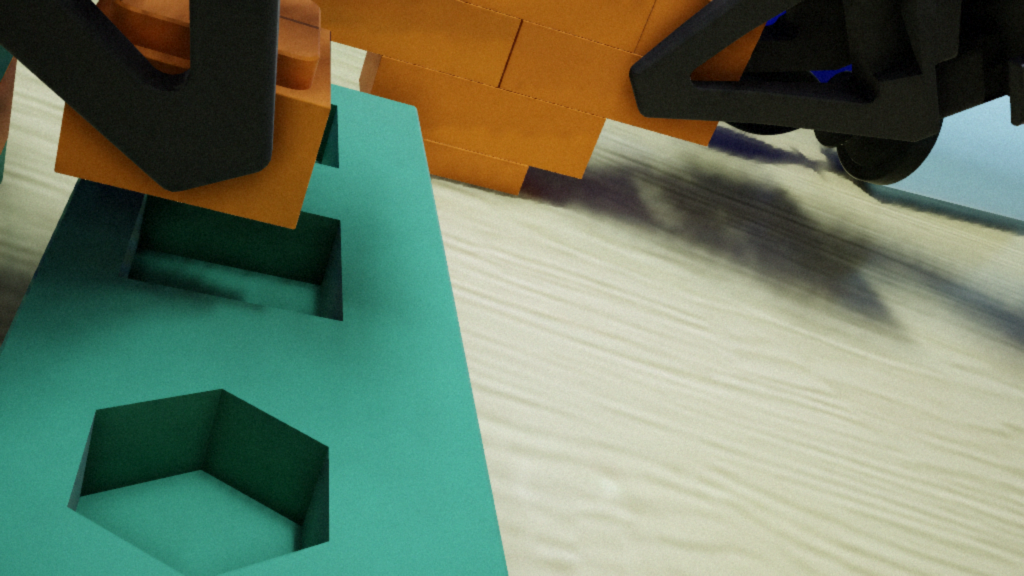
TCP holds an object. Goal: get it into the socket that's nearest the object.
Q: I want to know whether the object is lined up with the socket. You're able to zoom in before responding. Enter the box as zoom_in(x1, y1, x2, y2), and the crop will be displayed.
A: zoom_in(0, 0, 570, 570)
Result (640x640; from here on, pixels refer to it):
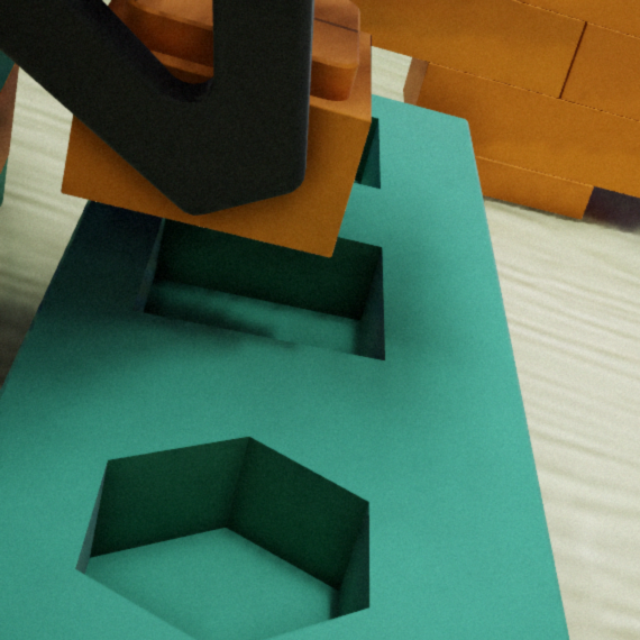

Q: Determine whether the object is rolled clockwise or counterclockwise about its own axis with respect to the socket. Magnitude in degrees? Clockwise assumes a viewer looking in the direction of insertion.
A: 0.2° clockwise

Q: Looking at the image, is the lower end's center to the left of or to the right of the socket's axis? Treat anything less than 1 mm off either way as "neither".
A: Left

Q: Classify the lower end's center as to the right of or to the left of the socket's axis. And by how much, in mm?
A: 10.3 mm left

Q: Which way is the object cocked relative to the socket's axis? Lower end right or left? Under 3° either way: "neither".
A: neither

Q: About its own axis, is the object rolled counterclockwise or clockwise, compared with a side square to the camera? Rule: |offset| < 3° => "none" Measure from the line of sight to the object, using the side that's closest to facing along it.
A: none

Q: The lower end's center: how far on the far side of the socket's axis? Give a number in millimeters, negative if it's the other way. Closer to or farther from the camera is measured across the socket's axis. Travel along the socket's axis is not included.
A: -3.8

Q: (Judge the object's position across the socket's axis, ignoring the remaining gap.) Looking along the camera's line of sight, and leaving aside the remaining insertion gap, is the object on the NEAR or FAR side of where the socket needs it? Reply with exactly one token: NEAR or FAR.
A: NEAR

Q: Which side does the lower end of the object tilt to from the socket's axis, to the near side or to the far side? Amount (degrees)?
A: 0.4° to the far side

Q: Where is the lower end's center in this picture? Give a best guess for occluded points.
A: [215, 171]

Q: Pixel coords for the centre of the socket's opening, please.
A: [271, 275]

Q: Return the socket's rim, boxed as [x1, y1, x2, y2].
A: [132, 198, 385, 360]

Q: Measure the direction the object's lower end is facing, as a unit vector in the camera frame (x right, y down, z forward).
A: [-0.35, 0.81, 0.46]

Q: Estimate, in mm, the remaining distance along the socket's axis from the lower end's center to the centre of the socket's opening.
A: 15.8 mm
